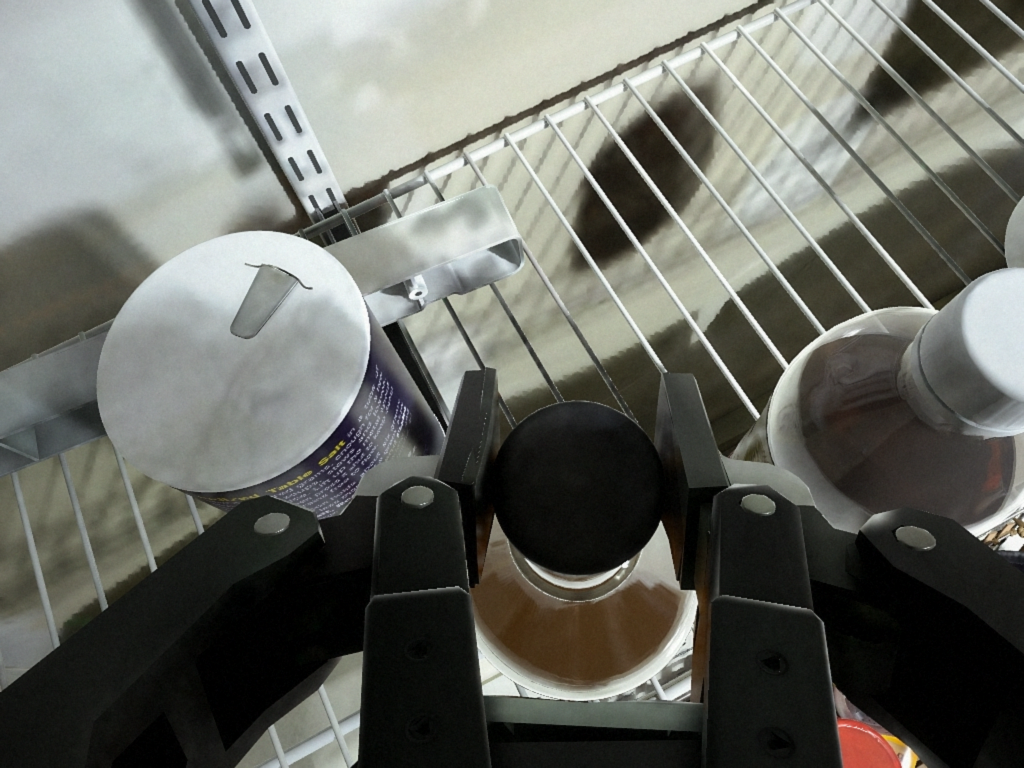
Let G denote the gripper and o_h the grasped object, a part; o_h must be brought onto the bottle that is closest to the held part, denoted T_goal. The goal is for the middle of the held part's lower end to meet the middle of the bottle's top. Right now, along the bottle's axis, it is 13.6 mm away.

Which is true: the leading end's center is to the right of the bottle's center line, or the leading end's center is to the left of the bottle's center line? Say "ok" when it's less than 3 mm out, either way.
ok
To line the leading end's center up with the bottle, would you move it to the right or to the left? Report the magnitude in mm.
Left, 0.3 mm
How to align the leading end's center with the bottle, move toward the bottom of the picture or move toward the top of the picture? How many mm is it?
Down, 2.1 mm
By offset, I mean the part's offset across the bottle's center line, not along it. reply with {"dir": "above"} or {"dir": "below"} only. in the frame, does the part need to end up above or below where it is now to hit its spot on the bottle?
{"dir": "below"}
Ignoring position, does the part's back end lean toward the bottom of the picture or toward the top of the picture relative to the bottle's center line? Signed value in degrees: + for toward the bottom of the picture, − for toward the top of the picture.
7
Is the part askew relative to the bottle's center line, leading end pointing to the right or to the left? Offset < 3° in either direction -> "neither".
neither
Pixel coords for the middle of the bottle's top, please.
[575, 519]
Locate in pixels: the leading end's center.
[576, 492]
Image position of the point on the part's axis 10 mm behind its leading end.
[578, 485]
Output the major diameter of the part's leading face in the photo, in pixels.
166 px
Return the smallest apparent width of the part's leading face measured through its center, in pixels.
163 px
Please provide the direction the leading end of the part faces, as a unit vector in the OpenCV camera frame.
[0.06, 0.26, 0.96]
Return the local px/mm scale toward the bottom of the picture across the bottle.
5.0
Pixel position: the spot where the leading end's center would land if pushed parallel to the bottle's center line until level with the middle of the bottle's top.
[576, 508]
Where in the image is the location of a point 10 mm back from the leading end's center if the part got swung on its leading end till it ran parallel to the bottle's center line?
[576, 478]
